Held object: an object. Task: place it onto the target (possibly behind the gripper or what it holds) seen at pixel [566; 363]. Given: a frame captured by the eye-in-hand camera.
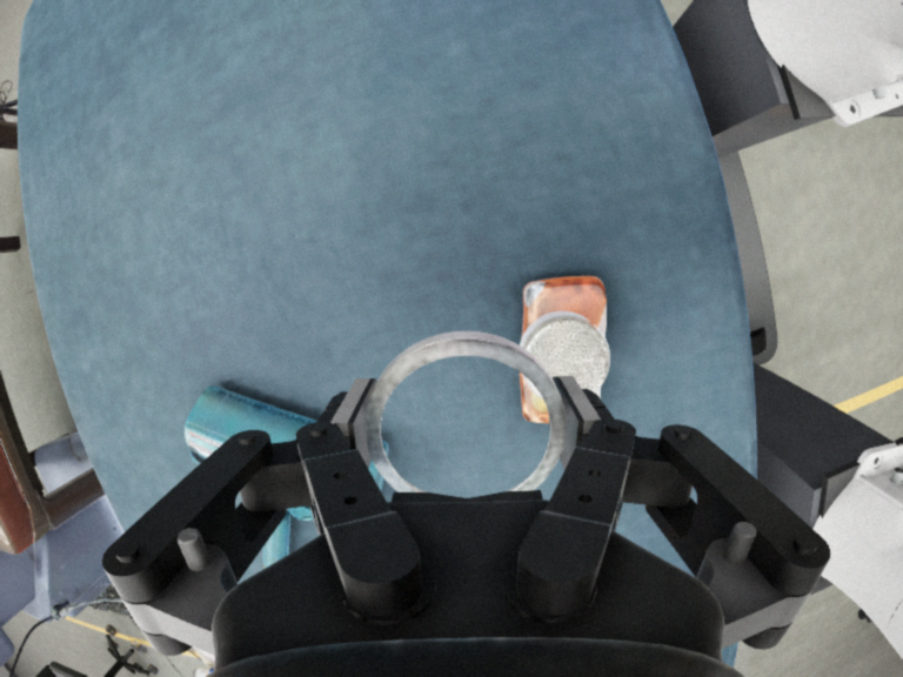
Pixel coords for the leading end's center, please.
(465, 424)
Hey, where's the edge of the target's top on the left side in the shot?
(522, 362)
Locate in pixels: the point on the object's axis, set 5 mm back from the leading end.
(465, 432)
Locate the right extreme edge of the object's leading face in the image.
(561, 423)
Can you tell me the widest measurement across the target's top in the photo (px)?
88
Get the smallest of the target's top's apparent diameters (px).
84
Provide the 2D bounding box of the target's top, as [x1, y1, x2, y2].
[522, 320, 609, 405]
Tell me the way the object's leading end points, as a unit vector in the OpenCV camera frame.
[0.02, -0.29, 0.96]
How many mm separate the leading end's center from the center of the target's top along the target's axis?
Hard to tell at this size: about 121 to 151 mm. A closer look would settle it.
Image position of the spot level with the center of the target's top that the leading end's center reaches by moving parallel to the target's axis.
(483, 337)
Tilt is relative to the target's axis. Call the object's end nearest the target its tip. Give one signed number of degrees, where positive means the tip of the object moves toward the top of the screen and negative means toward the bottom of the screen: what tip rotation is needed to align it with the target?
-5
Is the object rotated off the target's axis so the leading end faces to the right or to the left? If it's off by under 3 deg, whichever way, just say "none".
Left
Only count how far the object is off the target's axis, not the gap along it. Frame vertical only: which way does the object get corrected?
Toward the bottom
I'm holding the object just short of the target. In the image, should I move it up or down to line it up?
down
